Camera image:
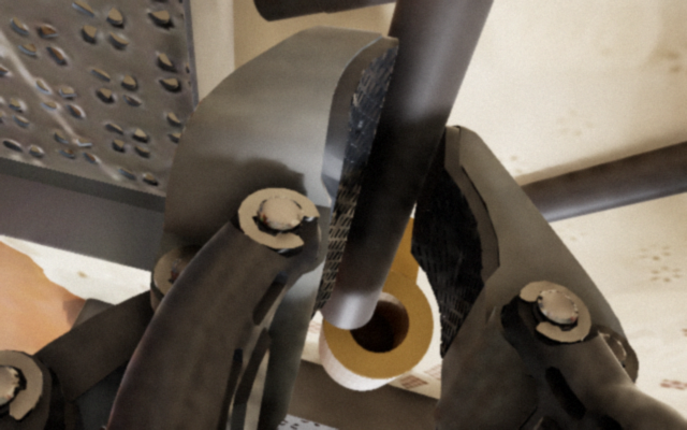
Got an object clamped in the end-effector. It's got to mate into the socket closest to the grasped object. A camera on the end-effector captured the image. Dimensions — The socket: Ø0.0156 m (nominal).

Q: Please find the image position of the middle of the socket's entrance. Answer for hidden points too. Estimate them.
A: (378, 321)
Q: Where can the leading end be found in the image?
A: (345, 305)
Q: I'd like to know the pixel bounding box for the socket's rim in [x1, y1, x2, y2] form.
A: [348, 291, 409, 352]
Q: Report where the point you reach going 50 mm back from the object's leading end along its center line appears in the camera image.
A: (392, 160)
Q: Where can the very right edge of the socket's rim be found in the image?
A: (409, 322)
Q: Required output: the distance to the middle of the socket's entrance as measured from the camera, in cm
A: 16.9 cm
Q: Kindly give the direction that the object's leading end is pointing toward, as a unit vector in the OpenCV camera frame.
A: [-0.17, 0.65, 0.74]
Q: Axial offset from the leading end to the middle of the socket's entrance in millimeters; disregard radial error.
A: Unclear from nearly end-on: roughly 4 to 22 mm. A look from the side would help.
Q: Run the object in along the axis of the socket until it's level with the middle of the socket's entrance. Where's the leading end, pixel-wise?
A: (343, 311)
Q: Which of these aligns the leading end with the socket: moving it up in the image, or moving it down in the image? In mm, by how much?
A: down, 2.6 mm
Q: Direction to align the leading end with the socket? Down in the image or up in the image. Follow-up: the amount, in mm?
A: down, 2.6 mm
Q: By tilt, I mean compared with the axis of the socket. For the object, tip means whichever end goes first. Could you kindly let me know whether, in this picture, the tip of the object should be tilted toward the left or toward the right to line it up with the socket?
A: The tip should be tilted toward the right.
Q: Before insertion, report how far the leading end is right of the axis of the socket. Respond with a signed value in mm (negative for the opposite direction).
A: -9.0
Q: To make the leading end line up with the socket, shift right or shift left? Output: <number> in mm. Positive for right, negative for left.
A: +9.0
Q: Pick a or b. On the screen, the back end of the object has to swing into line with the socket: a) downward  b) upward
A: a
